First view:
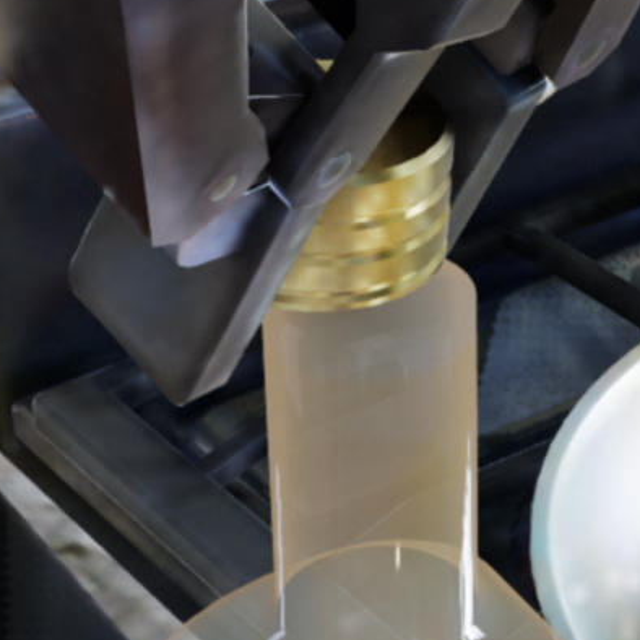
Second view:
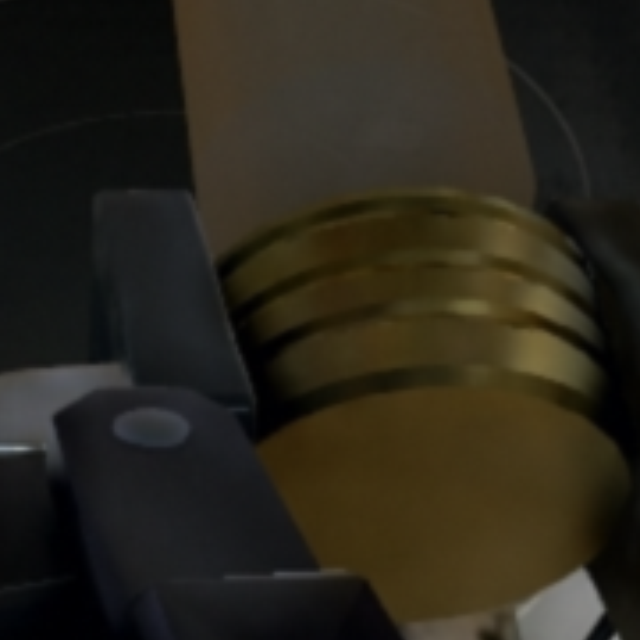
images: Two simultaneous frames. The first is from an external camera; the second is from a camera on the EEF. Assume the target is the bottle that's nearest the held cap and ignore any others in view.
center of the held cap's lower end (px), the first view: (312, 243)
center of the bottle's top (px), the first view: (369, 296)
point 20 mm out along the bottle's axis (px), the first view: (365, 140)
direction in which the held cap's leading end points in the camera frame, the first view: [-0.08, 0.89, 0.45]
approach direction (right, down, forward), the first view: [-0.01, 0.90, 0.43]
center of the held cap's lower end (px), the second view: (386, 324)
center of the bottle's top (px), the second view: (366, 211)
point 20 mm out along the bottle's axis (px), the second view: (409, 445)
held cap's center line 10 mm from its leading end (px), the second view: (405, 434)
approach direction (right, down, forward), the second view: [-0.03, -0.75, 0.66]
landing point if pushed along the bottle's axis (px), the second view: (375, 267)
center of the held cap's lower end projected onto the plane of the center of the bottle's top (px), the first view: (314, 283)

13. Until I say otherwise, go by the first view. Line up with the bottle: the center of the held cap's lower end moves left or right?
right

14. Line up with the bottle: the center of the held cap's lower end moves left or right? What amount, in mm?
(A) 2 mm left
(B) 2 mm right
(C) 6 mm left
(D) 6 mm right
D

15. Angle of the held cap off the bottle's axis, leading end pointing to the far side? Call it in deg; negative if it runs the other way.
+1.4

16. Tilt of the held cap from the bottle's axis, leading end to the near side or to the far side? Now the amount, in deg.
far side, 1.4°

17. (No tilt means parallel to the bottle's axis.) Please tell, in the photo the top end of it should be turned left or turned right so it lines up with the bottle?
left

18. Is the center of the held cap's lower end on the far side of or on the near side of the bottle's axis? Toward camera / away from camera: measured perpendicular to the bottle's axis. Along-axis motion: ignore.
far side

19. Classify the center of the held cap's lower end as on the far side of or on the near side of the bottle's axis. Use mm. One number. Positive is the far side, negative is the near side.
+4

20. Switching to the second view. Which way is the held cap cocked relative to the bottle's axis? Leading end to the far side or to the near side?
far side

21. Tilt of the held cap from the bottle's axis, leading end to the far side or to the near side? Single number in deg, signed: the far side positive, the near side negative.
+4.0

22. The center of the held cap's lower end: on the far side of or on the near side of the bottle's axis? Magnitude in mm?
far side, 7 mm

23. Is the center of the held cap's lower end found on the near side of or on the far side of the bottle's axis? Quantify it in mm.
far side, 7 mm
